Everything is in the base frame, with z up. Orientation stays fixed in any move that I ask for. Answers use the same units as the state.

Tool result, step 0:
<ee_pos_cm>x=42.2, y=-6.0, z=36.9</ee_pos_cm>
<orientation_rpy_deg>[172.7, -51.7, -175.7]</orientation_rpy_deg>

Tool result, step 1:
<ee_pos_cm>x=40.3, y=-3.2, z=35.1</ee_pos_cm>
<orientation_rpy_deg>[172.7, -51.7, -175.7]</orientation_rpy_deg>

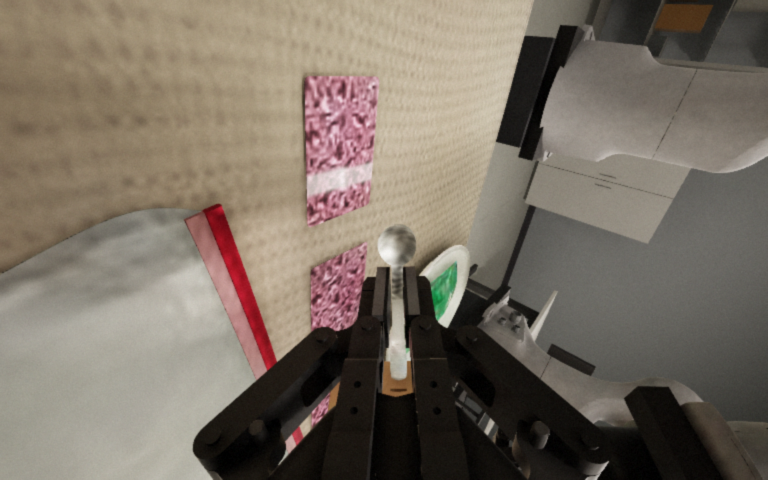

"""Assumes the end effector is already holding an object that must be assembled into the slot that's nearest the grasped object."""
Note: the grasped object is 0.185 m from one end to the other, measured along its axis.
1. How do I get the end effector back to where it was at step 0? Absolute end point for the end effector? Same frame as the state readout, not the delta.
x=42.2, y=-6.0, z=36.9
